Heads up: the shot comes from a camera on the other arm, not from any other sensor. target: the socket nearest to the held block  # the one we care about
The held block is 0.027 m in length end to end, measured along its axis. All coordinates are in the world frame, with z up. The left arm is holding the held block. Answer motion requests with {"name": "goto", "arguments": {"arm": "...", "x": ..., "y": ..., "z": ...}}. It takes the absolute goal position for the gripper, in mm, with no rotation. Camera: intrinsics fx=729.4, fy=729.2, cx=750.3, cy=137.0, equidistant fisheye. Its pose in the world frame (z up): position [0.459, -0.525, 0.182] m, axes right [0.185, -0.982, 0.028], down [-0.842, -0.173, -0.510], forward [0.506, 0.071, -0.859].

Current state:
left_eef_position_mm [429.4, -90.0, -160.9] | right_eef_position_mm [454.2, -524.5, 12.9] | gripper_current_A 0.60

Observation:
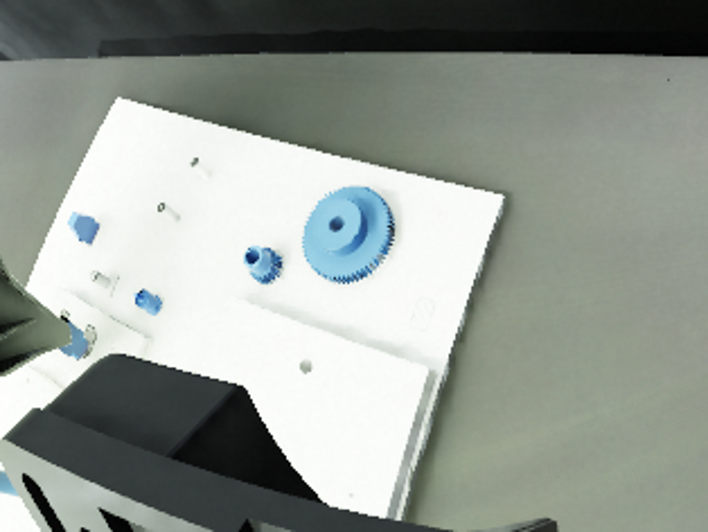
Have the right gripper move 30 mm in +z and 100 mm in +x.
{"name": "goto", "arguments": {"arm": "right", "x": 554.2, "y": -524.5, "z": 42.9}}
